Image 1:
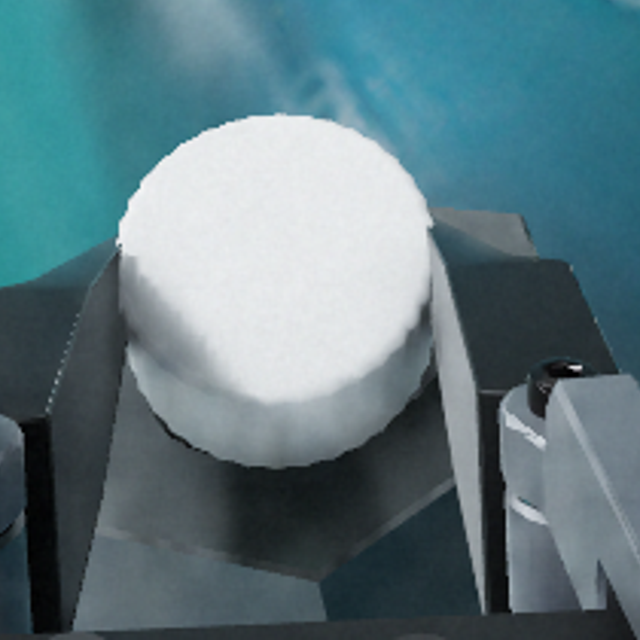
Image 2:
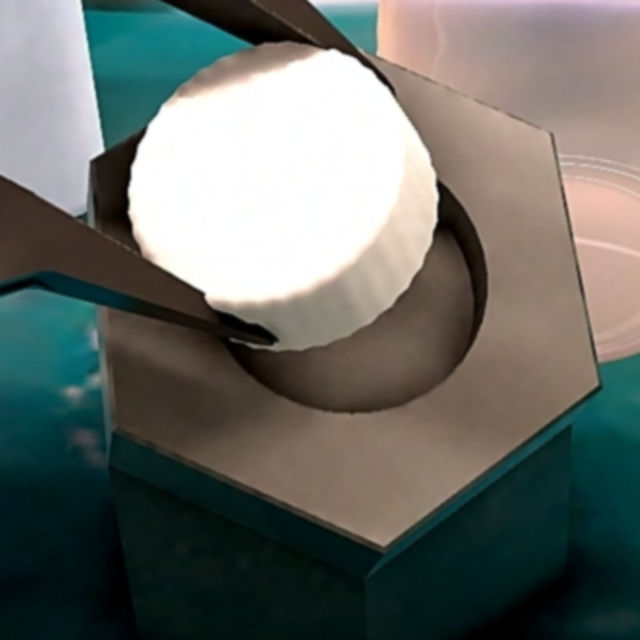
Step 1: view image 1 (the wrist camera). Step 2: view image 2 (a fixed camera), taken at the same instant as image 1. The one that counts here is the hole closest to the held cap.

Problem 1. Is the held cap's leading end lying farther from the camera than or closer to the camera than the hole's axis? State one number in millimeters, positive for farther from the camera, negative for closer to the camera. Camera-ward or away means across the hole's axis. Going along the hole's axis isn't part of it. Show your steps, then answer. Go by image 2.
Image 2: leading end at x=302, y=217, hole at x=345, y=272
Image 1: leading end at x=280, y=314, hole at x=298, y=348
Let g be the gap along the axis, d the offset away from image 2's camera, and s the offset to the right in image 2
s ≈ -7.8 mm
In image 2 it looks 4.3 mm out along the axis: 0.38 g + 0.92 d + 0.04 s = 4.3
In image 1 it looks 4.1 mm out along the axis: 0.82 g + 0.02 d + 0.57 s = 4.1
Solving: g = 10.4 mm, d = 0.7 mm
So: 0.7
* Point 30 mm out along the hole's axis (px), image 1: x=245, y=136
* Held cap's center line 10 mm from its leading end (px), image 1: x=277, y=268
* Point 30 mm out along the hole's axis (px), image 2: x=382, y=183
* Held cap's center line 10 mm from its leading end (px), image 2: x=275, y=185
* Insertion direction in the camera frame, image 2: [-0.15, 0.42, 0.89]
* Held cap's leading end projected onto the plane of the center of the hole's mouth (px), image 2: x=292, y=247
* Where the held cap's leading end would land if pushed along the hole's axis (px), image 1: x=299, y=388
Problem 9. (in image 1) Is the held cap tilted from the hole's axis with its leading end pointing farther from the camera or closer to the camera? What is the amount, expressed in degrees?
27° farther
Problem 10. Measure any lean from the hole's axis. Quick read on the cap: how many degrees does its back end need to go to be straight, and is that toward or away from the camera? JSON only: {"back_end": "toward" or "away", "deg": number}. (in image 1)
{"back_end": "away", "deg": 27}
